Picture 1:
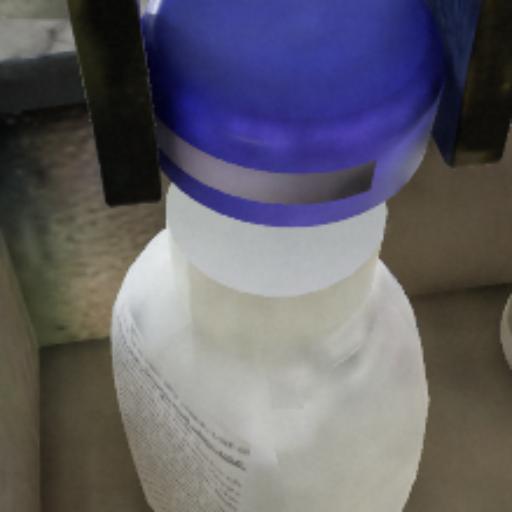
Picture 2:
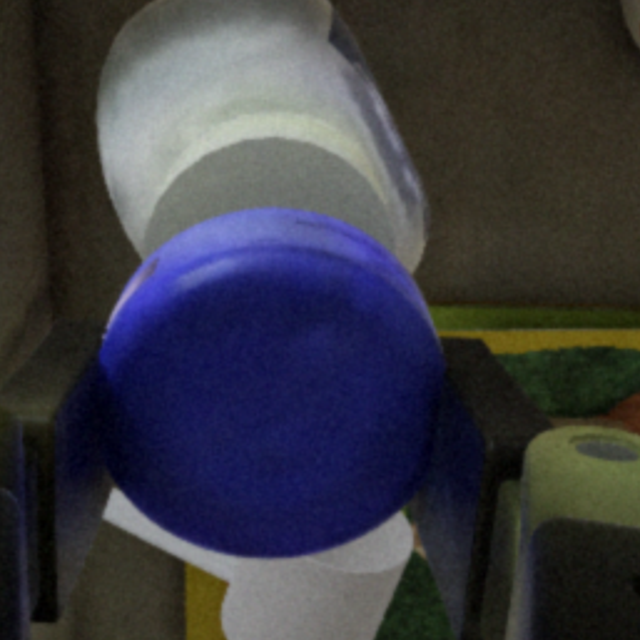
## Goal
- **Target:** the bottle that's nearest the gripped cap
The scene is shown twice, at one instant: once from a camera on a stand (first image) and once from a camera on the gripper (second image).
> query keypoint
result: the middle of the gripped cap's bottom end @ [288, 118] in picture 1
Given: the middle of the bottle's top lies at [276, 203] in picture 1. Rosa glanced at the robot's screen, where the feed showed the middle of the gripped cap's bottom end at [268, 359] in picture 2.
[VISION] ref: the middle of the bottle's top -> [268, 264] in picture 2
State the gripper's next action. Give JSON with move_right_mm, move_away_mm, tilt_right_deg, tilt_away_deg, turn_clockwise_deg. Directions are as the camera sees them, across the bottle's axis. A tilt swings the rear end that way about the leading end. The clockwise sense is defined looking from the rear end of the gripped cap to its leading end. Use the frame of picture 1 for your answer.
{"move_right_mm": -0.9, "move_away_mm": 3.6, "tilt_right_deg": 0, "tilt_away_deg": 1, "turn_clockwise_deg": 0}
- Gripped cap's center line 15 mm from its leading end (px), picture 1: [294, 37]
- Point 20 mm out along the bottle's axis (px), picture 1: [281, 119]
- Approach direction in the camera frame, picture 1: [-0.03, 0.62, 0.78]
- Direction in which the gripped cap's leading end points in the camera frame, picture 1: [-0.04, 0.61, 0.79]
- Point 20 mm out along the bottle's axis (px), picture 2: [269, 319]
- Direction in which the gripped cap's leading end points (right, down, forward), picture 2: [0.05, -0.50, 0.87]
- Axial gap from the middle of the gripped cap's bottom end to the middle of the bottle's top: 24.0 mm
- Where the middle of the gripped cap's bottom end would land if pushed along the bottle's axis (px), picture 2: [268, 288]
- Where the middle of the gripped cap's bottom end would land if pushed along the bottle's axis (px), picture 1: [281, 221]

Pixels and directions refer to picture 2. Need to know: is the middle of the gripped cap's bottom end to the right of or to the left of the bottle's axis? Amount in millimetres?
Left, 0.1 mm
